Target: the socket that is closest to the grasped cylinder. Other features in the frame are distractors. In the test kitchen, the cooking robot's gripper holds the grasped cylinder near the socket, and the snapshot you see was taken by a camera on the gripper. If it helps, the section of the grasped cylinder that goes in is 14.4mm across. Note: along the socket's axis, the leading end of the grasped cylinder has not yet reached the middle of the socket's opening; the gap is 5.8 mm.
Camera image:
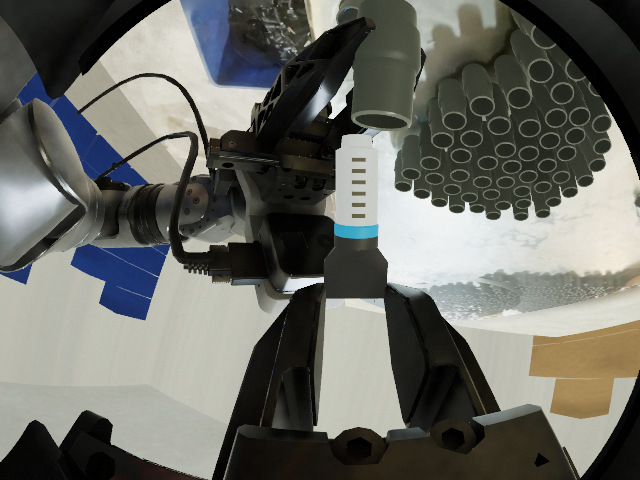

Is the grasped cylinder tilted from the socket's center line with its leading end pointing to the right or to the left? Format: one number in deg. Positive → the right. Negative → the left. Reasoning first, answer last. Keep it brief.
Leading end at [356, 136]
50 mm back along its center line: [355, 276]
If it were straight, that would be at [341, 279]
The difference has a component of 13.7 px to the right
At about 2.77 px/mm, that's 13.7 / 2.77 = 4.9 mm
Its back end leans asin(4.9 / 50) = 6° that way, so its leading end points to the left
So: -6
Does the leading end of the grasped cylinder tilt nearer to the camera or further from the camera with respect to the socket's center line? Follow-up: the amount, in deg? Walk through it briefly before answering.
If it were straight, the grasped cylinder would be seen about 77° from end-on
It's seen about 81° from end-on
Its back end leans 81 - 77 = 4° further from the camera, so its leading end points nearer to the camera
So: 4 deg nearer
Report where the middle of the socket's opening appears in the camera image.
[381, 123]
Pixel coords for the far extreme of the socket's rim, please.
[379, 129]
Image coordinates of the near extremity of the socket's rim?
[382, 115]
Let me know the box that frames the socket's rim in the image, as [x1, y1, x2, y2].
[354, 114, 407, 130]
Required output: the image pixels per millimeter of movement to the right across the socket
2.9
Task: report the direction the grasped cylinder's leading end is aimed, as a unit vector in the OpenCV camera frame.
[-0.01, -0.98, -0.22]
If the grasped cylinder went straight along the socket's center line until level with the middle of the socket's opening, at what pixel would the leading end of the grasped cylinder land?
[358, 120]
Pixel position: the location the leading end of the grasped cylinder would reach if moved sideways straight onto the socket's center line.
[379, 138]
